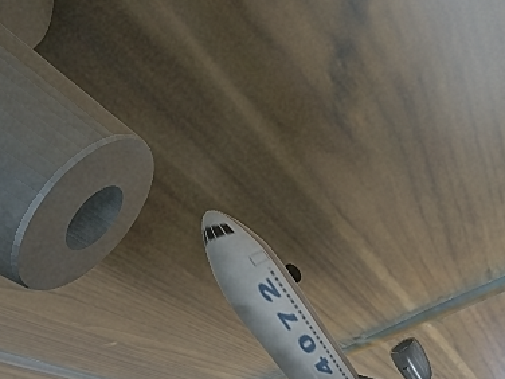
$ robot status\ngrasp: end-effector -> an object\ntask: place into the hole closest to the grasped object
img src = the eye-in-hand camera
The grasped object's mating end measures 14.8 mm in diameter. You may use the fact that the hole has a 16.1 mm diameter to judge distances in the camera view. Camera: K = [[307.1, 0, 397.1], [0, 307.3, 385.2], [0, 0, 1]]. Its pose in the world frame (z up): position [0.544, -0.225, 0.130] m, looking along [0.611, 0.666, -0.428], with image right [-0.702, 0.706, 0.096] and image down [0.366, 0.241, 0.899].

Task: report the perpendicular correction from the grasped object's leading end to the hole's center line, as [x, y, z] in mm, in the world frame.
[11.8, -3.1, 9.6]
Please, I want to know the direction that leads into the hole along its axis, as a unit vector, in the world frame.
[0.00, -0.95, -0.31]
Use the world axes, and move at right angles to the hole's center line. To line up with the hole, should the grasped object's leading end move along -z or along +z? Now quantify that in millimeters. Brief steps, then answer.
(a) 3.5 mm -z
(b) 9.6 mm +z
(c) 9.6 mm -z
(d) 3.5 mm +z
Move toward the bottom of the picture ≈ 15.5 mm, along [0.70, -0.22, 0.68]
Move to the far side ≈ 1.4 mm, along [0.71, 0.22, -0.67]
z: 15.5 × 0.68 + 1.4 × -0.67 = 9.6 mm
Answer: b
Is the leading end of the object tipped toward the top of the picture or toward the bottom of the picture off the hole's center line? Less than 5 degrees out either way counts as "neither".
up
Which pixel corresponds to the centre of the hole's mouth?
(96, 218)
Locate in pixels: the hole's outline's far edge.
(111, 225)
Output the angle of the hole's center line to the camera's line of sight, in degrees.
72 degrees
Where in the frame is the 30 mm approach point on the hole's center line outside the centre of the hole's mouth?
(235, 309)
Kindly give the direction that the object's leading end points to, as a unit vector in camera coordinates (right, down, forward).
[-0.48, -0.79, -0.39]
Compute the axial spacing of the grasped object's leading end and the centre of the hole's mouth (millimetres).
14.0 mm
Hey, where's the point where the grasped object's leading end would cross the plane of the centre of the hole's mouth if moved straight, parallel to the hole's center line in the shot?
(138, 156)
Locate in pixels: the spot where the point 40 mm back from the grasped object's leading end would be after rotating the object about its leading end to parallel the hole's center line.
(345, 319)
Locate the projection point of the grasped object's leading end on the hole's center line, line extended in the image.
(168, 266)
